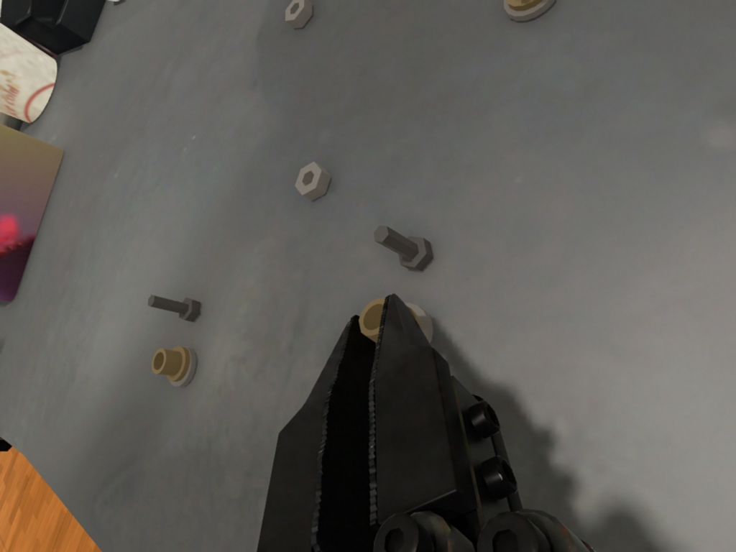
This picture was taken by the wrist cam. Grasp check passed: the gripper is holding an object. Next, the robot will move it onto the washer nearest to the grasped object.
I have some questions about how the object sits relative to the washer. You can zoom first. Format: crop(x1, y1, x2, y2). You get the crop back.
crop(330, 280, 480, 430)
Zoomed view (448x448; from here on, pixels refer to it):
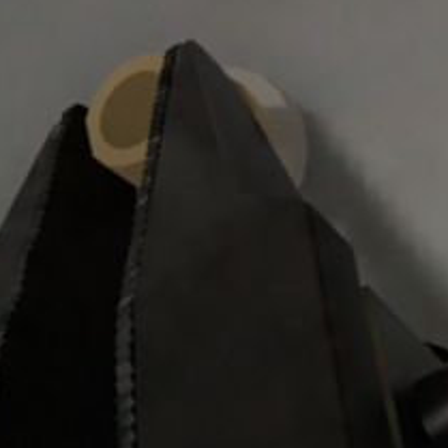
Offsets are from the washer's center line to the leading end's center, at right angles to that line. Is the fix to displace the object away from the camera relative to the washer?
Yes
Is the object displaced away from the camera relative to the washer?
No
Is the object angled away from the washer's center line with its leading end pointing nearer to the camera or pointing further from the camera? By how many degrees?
8° nearer
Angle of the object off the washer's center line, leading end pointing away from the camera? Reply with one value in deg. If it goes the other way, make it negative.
-8
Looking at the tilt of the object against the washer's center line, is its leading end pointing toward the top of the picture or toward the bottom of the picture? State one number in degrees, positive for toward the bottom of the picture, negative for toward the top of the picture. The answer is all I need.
13
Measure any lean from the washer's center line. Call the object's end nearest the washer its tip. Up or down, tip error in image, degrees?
Down 13°
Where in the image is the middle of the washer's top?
[220, 152]
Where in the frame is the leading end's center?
[198, 156]
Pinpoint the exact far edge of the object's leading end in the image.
[141, 140]
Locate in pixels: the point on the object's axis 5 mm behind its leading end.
[163, 131]
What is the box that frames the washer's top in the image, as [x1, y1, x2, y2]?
[150, 67, 295, 238]
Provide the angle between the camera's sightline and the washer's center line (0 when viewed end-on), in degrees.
34
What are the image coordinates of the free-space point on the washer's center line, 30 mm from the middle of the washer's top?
[7, 82]
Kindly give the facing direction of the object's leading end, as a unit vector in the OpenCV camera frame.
[0.61, 0.49, 0.62]
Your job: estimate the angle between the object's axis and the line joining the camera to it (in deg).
45
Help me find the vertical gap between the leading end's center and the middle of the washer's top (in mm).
11
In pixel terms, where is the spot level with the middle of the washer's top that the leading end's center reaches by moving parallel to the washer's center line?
[266, 178]
